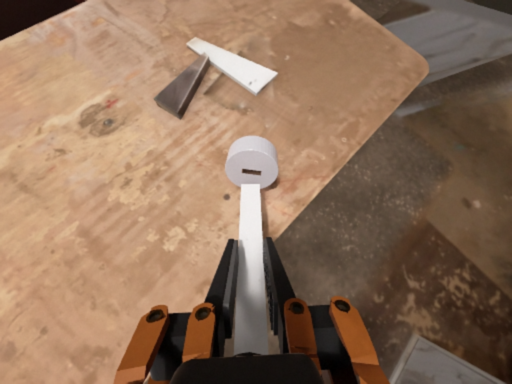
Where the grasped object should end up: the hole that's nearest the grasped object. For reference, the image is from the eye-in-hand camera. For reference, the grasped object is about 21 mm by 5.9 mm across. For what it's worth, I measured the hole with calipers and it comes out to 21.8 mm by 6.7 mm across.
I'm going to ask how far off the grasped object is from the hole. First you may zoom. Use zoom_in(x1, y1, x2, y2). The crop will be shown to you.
zoom_in(200, 150, 310, 260)
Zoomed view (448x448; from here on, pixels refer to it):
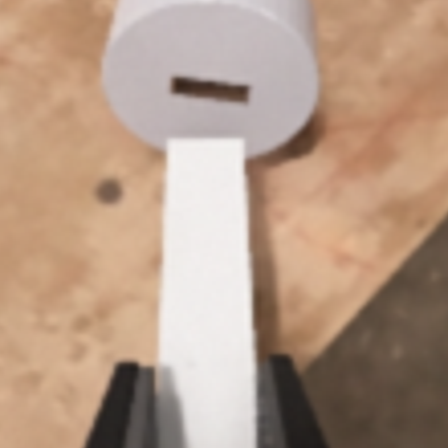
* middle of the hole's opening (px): (210, 90)
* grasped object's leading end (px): (205, 146)
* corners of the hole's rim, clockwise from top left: (175, 77), (247, 86), (243, 102), (173, 93)
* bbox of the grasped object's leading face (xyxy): [167, 138, 243, 153]
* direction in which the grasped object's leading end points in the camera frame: [-0.02, -0.75, 0.66]
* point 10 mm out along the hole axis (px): (208, 113)
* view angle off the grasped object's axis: 47°
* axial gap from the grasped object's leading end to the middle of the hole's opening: 24 mm
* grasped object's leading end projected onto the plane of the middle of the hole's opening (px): (210, 88)
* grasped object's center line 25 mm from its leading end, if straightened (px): (199, 216)
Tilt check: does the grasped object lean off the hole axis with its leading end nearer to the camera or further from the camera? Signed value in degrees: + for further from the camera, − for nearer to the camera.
0
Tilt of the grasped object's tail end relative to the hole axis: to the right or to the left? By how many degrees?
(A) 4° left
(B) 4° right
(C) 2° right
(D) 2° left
B
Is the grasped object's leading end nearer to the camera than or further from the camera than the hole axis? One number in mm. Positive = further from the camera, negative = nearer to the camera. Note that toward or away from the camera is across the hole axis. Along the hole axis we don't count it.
-1
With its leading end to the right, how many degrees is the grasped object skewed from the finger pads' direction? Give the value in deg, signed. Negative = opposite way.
+1
